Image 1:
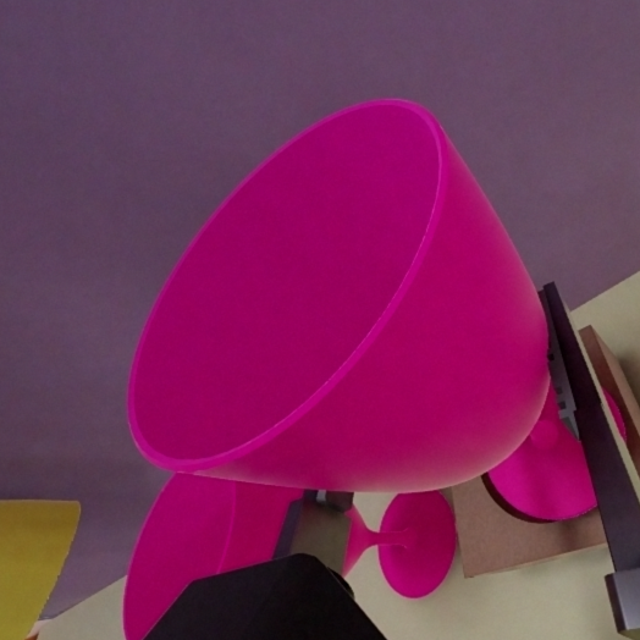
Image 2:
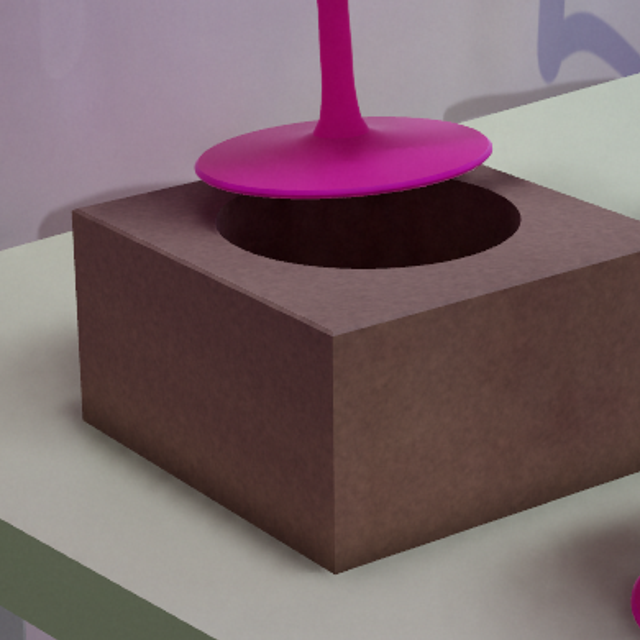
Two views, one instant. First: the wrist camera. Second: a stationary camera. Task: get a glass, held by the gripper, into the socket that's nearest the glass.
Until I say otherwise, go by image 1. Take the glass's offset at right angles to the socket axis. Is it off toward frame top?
Yes
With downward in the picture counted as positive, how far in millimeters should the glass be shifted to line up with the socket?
+6.6 mm
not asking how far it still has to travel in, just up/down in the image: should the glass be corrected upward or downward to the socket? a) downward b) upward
a
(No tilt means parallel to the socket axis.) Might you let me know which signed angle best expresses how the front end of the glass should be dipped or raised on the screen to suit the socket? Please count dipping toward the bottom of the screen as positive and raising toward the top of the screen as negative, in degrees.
-3°
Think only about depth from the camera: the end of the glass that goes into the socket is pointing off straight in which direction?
Away from the camera
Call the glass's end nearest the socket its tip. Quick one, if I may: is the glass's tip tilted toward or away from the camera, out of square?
Away
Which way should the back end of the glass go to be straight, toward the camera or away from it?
Away from the camera, by 3°.
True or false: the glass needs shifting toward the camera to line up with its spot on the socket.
False
